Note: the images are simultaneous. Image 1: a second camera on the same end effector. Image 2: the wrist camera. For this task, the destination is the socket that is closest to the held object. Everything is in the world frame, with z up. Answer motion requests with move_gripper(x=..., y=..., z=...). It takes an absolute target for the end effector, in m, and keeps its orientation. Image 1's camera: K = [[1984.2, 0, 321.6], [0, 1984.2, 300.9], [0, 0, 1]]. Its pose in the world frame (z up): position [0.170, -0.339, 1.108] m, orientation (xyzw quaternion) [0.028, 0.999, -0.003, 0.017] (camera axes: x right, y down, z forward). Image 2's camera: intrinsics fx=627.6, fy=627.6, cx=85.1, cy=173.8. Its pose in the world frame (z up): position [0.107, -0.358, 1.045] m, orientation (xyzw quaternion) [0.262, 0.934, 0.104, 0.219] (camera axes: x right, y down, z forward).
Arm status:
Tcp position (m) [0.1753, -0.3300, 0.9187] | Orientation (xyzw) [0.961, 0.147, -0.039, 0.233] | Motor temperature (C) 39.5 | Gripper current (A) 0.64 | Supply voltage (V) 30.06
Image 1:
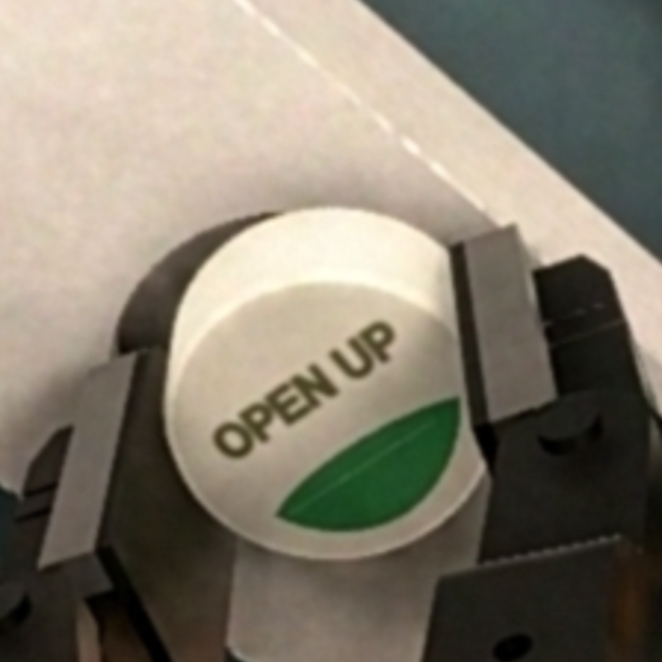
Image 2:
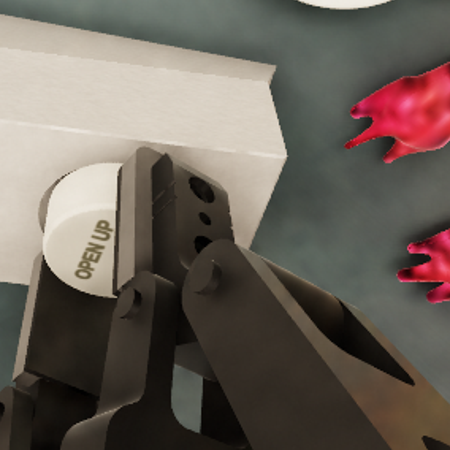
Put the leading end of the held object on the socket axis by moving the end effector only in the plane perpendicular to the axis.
move_gripper(x=0.1798, y=-0.3261, z=0.9167)
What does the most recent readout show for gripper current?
0.64 A
